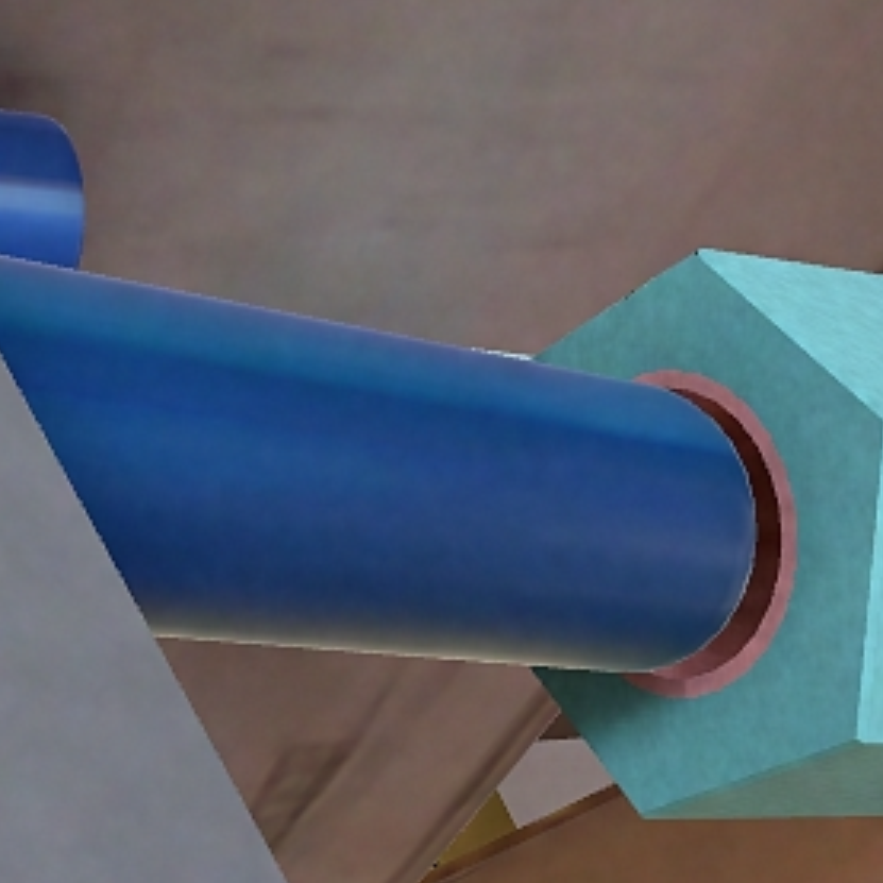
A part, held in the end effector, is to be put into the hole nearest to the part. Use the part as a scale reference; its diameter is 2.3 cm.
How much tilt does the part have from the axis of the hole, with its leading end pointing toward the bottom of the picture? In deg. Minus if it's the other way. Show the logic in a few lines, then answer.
Leading end at (635, 526)
50 mm back along its center line: (158, 460)
If it were straight, that would be at (97, 490)
The difference has a component of 33.2 px toward the top of the picture
At about 14.67 px/mm, that's 33.2 / 14.67 = 2.3 mm
Its tail end leans asin(2.3 / 50) = 3° that way, so its leading end points toward the bottom of the picture
Final answer: 3
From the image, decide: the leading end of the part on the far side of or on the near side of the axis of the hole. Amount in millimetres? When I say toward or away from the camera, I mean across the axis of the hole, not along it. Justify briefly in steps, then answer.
Leading end at (635, 526), hole at (667, 530)
Gap along the axis ≈ 5.1 mm
Pushed straight in, it lands at (683, 530)
Its miss has a component of 16.0 px to the near side
Scale that way ≈ 9.13 px/mm
Offset = 16.0 / 9.13 = 1.8 mm
Final answer: 1.8 mm to the near side
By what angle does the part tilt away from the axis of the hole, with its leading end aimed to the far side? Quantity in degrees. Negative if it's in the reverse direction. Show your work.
If it were straight, the part would be seen about 46° from end-on
It's seen about 38° from end-on
Its tail end leans 46 - 38 = 8° to the near side, so its leading end points to the far side
Final answer: 8
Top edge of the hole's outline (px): (668, 387)
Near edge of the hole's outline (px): (782, 538)
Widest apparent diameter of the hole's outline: 290 px
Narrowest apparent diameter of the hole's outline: 213 px
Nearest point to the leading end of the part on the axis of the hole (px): (620, 527)
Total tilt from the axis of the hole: 9 deg
